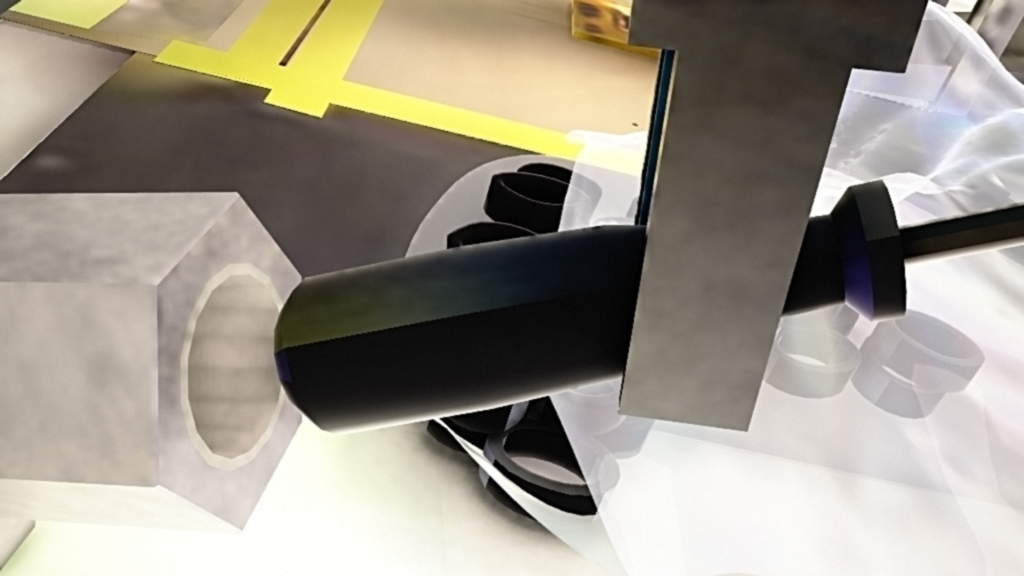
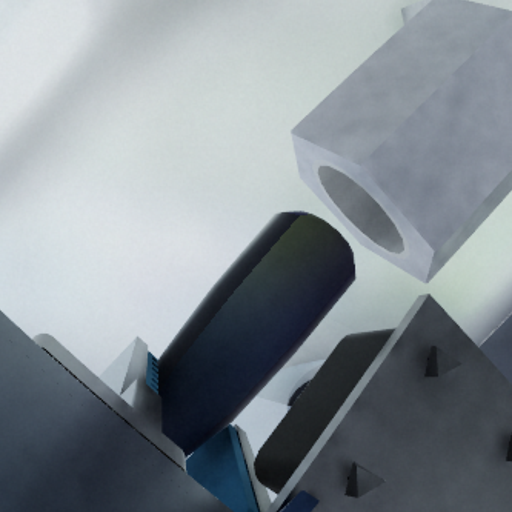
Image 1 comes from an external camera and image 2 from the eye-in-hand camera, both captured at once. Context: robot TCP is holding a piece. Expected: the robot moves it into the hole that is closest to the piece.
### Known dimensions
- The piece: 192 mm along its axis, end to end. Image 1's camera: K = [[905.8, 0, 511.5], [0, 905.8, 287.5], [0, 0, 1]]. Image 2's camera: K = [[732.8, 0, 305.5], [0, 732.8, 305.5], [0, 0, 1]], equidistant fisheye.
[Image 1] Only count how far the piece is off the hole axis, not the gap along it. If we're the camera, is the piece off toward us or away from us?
toward us

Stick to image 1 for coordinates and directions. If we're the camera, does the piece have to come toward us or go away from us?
away from us

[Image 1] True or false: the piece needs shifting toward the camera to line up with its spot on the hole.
False

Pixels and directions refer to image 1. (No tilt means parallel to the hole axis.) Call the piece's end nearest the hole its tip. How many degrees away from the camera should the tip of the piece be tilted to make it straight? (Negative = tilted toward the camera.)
-7°

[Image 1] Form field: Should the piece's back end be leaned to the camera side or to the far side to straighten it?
The back end should be leaned 7° to the far side.

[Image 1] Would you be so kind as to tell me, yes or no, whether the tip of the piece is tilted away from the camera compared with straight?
Yes

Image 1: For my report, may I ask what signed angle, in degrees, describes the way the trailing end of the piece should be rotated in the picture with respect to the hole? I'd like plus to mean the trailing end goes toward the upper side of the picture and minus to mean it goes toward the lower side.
-11°

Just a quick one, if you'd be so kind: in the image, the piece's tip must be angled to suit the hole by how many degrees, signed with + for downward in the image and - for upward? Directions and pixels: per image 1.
-11°

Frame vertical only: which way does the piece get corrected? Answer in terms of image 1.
Toward the bottom

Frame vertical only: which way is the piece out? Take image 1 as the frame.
Toward the top

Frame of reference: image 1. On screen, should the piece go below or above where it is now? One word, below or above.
below
